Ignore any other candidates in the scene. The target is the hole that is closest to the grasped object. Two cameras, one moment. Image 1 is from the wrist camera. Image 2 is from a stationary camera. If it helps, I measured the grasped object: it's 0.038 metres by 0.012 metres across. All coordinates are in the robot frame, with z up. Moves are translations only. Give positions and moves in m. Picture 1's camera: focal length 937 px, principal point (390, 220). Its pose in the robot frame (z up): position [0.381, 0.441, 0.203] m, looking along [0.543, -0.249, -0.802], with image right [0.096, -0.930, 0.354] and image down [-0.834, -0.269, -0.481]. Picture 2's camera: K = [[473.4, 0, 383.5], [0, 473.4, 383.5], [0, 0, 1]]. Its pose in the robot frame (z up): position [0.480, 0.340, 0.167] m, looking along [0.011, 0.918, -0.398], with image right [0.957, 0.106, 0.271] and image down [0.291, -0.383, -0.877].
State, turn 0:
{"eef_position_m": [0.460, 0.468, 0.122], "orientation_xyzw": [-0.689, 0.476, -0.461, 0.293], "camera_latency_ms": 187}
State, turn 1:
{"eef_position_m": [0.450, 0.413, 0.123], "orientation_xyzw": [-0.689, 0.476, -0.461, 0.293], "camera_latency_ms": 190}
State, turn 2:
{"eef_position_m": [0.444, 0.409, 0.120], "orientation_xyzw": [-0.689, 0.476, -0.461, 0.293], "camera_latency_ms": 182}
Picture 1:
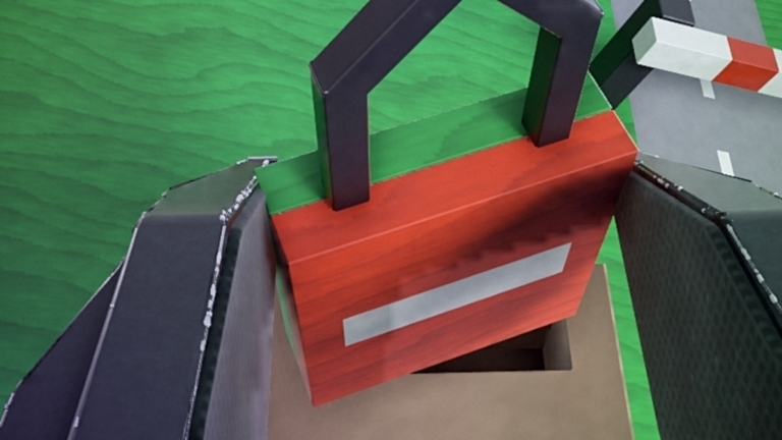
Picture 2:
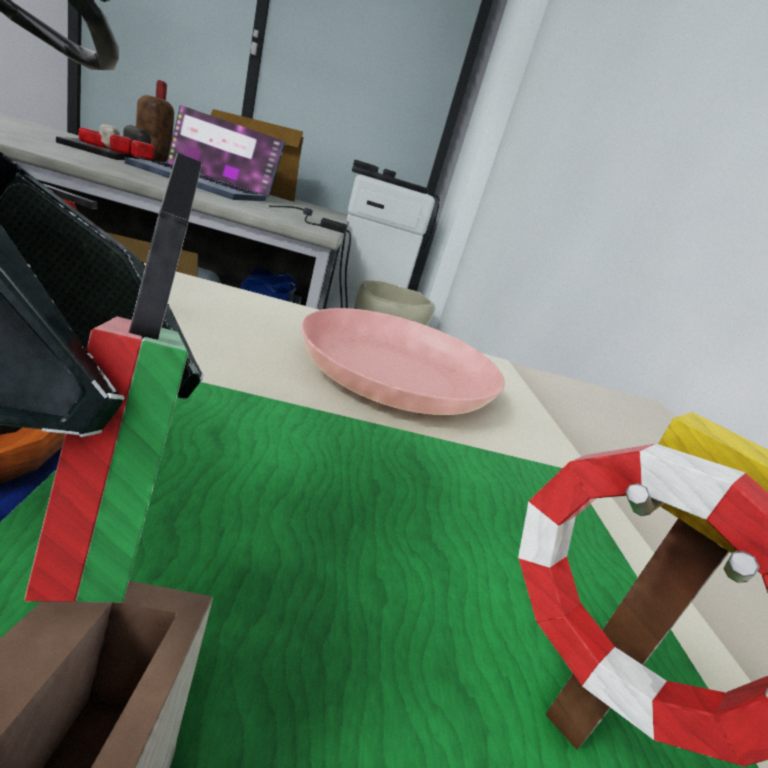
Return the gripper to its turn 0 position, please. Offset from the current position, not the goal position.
[0.016, 0.059, 0.002]
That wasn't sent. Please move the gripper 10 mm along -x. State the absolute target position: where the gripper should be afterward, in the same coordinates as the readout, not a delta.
[0.434, 0.409, 0.120]
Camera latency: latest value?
182 ms
